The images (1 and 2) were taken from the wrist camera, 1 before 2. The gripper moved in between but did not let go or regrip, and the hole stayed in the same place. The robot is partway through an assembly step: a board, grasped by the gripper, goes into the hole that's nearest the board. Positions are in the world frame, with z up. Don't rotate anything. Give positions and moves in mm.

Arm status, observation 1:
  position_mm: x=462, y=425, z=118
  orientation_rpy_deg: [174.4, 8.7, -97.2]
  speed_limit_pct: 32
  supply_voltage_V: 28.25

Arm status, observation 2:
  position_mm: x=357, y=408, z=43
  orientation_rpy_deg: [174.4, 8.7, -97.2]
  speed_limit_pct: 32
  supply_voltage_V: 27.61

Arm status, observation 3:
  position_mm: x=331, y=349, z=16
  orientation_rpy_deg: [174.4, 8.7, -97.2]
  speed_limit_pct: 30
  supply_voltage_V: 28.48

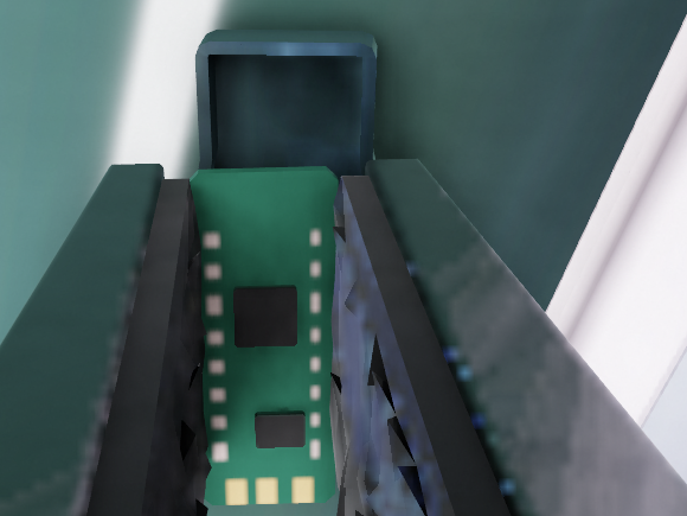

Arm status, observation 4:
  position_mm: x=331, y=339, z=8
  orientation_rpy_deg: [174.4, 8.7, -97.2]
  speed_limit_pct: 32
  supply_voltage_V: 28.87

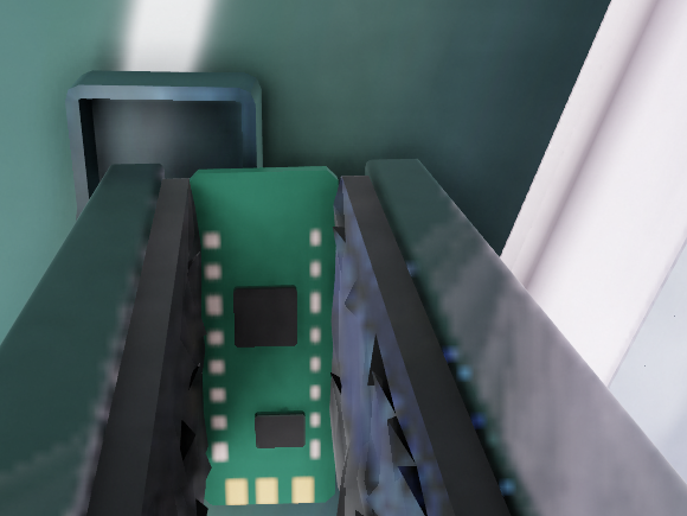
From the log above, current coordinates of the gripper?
x=331, y=339, z=8
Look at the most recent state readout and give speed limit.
32%
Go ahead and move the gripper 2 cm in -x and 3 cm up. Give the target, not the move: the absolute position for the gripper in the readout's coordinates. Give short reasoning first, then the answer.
Now at x=331, y=339, z=8
Move by x=-20, y=0, z=30
x: 331 - 20 = 311
y: 339 + 0 = 339
z: 8 + 30 = 38
Final answer: x=311, y=339, z=38
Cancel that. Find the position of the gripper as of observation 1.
x=462, y=425, z=118
